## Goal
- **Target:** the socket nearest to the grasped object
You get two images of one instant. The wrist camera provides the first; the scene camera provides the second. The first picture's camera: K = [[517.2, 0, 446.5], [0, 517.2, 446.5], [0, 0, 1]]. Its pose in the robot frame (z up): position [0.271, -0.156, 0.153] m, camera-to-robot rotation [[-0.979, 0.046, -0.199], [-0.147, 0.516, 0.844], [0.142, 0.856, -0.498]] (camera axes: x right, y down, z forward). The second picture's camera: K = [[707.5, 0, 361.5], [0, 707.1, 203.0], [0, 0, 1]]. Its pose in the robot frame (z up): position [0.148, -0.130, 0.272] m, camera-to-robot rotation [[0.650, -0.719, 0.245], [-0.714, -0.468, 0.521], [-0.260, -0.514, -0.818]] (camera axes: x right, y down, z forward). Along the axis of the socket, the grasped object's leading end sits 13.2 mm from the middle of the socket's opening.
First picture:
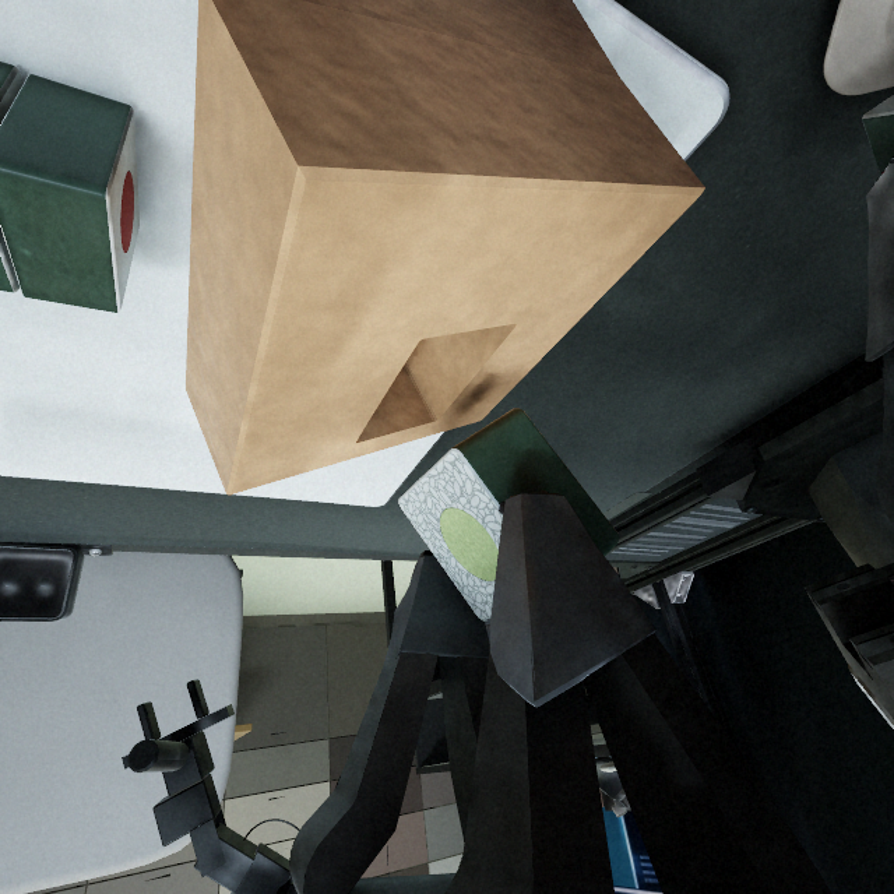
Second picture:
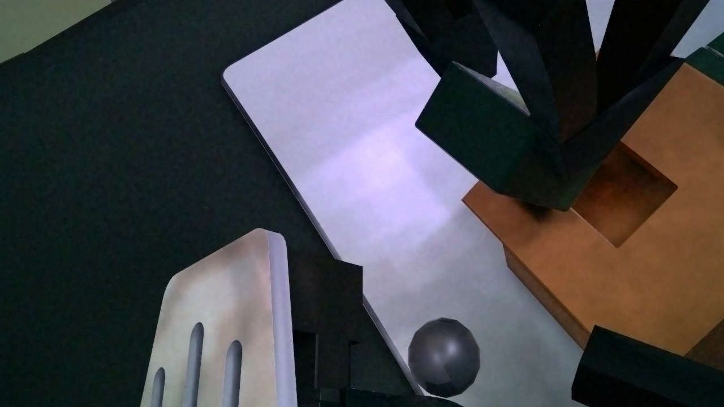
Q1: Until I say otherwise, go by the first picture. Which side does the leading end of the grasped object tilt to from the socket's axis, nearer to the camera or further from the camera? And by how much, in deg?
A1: 9° nearer

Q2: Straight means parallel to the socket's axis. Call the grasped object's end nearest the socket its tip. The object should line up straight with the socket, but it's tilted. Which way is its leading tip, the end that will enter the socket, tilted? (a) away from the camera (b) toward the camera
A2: b

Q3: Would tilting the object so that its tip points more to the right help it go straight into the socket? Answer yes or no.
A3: yes

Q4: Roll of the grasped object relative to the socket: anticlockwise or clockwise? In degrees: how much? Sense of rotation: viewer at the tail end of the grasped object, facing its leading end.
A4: 4° anticlockwise

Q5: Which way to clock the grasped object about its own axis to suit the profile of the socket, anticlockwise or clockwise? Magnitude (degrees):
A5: 4° clockwise

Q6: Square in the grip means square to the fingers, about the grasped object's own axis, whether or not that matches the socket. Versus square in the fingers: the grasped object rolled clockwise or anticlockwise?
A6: Anticlockwise

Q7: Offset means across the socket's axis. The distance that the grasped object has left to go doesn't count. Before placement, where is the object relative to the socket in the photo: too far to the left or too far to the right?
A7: It's too far to the left.

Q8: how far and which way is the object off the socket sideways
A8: 3 mm left

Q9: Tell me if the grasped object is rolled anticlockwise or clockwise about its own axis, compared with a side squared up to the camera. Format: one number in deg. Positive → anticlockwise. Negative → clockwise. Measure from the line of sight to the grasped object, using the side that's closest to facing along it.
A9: -33

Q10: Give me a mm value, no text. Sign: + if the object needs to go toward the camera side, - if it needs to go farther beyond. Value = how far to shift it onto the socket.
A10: 11

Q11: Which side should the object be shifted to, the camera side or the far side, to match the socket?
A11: The camera side, 11 mm.
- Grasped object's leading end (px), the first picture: [452, 455]
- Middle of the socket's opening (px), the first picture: [430, 388]
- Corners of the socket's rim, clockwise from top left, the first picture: [419, 339], [519, 322], [437, 420], [354, 443]
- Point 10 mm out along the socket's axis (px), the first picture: [450, 426]
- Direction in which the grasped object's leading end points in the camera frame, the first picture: [-0.58, -0.81, 0.10]
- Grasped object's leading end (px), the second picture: [545, 152]
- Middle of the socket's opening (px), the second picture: [597, 176]
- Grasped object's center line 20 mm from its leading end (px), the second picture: [505, 136]
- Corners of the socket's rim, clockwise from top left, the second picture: [579, 109], [680, 186], [616, 250], [525, 168]
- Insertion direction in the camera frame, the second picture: [0.59, 0.30, 0.75]
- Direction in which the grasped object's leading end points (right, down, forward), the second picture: [0.73, 0.17, 0.67]
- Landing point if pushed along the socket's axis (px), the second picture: [562, 167]
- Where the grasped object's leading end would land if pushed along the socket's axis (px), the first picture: [428, 408]

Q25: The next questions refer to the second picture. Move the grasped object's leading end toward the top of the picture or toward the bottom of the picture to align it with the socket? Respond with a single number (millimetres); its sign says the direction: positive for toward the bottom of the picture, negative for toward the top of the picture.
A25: 6

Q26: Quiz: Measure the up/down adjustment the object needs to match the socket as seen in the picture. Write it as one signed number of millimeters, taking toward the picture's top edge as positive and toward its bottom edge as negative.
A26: -6 mm
